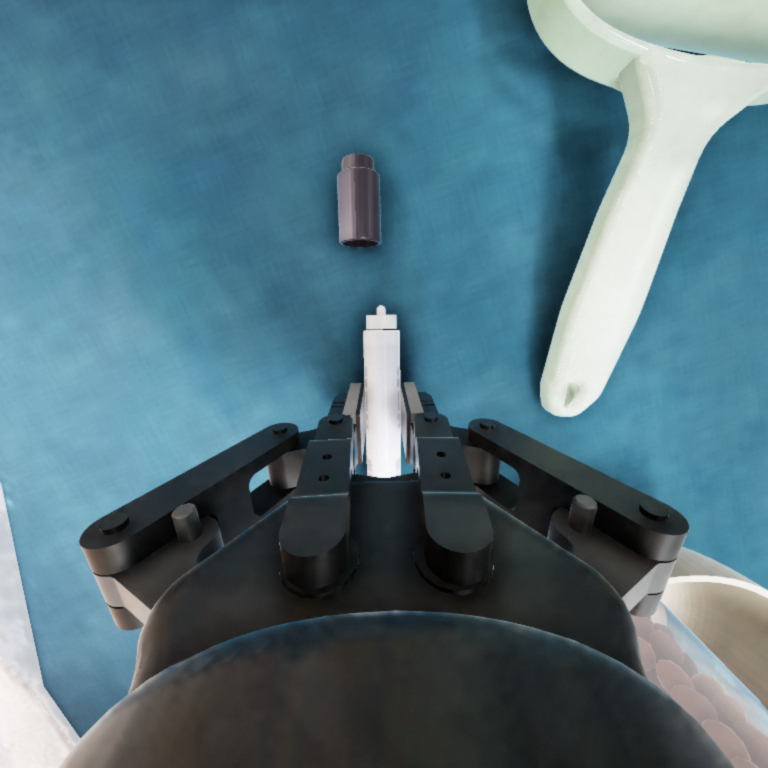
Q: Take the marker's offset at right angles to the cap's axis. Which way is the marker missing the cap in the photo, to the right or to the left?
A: It's missing it to the right.
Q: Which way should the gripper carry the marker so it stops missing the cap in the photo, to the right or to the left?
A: It should carry it to the left.
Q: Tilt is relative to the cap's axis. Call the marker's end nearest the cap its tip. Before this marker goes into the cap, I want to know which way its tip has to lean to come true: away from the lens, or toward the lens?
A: Toward the lens
